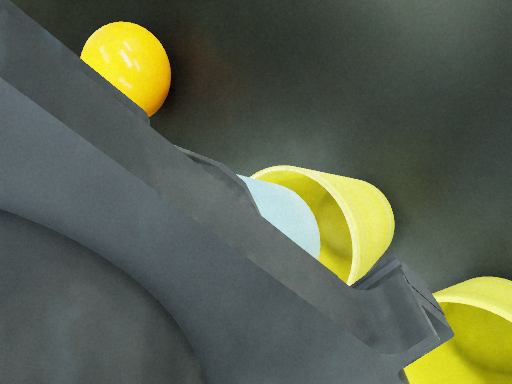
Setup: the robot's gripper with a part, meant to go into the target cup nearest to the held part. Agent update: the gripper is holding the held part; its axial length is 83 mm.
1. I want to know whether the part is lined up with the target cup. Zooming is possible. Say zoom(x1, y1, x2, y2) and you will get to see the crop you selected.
zoom(180, 94, 470, 384)
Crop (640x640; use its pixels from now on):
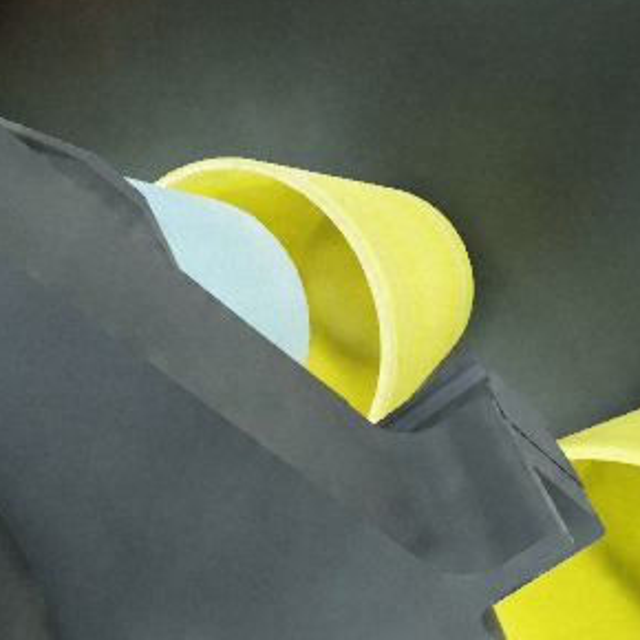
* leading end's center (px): x=199, y=320
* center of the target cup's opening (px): x=229, y=331
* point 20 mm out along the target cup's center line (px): x=178, y=348
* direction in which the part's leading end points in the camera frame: [0.53, -0.05, 0.85]
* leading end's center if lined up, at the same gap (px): x=217, y=335
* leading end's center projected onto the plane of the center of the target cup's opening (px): x=212, y=316

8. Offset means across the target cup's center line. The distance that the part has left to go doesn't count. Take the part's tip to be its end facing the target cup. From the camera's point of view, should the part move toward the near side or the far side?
Toward the near side.

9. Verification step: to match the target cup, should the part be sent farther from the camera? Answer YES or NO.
NO

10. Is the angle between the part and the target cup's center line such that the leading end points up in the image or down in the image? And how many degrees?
down, 1 degree

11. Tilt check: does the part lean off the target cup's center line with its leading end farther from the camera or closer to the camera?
farther

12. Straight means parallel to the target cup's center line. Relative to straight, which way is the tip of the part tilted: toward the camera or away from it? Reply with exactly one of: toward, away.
away
